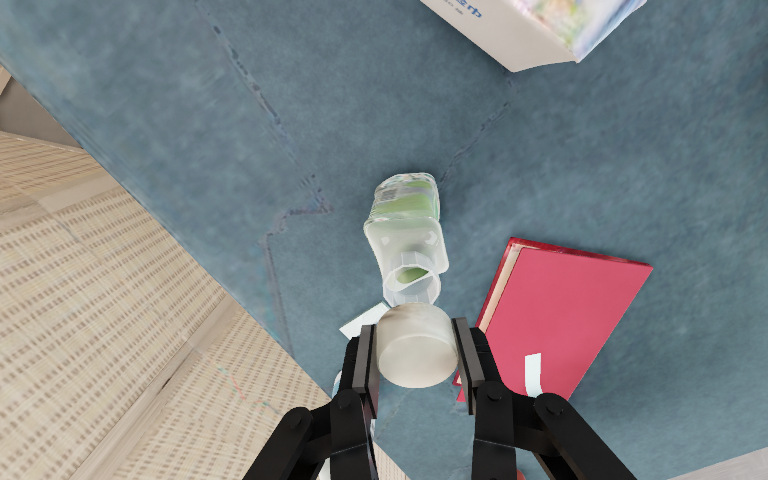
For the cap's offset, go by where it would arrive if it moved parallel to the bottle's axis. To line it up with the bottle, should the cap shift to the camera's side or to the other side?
the camera's side

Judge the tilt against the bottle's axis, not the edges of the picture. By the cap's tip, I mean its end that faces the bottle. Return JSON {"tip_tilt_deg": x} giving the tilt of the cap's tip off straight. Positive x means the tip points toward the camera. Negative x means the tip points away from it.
{"tip_tilt_deg": 7}

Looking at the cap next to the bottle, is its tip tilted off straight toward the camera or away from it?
Its tip is tilted off toward the camera.

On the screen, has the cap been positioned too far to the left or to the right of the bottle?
It has been positioned too far to the left.

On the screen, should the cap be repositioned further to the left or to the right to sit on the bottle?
It should be repositioned further to the right.

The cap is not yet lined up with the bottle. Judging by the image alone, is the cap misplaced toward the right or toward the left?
Toward the left
